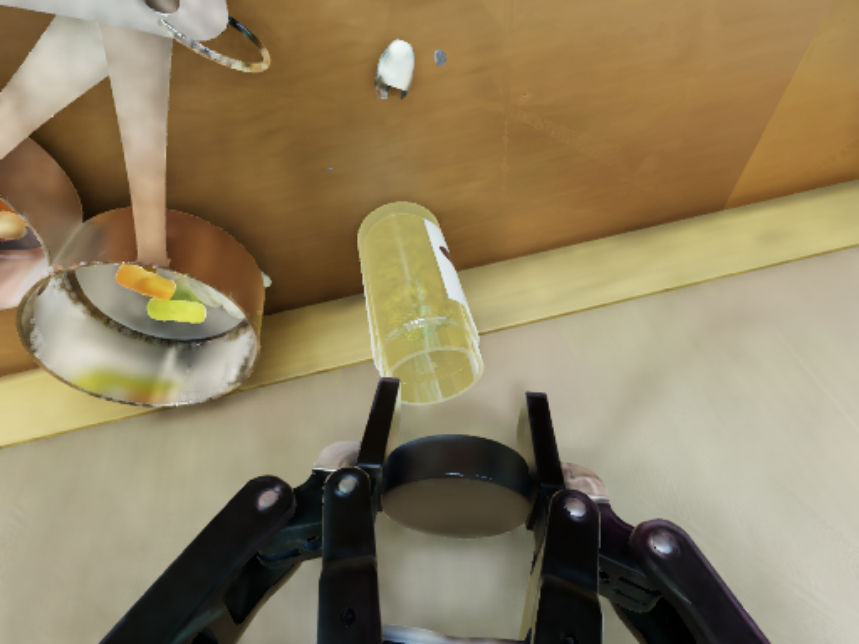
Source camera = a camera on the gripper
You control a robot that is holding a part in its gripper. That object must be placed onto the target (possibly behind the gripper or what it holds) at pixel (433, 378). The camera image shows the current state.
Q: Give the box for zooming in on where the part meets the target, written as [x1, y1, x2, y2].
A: [340, 280, 590, 530]
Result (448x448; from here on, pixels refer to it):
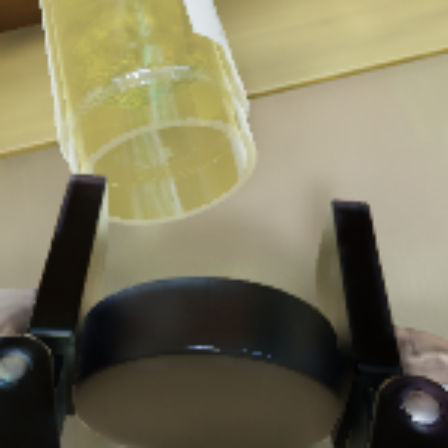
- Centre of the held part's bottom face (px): (206, 343)
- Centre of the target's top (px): (166, 176)
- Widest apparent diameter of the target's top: 187 px
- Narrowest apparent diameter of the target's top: 99 px
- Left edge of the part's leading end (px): (83, 346)
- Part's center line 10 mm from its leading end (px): (206, 402)
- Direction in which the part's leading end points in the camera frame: [0.06, -0.69, 0.72]
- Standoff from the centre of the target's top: 0.0363 m
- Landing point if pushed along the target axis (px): (164, 169)
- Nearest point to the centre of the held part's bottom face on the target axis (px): (209, 348)
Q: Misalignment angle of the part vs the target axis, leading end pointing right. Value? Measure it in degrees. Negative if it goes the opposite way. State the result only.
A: 14
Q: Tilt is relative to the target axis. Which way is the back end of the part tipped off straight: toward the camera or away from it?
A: The back end is tipped toward the camera.
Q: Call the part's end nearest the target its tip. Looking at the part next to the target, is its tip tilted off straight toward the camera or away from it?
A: Its tip is tilted off away from the camera.
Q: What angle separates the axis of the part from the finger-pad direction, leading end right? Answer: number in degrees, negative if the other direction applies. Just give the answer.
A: -2
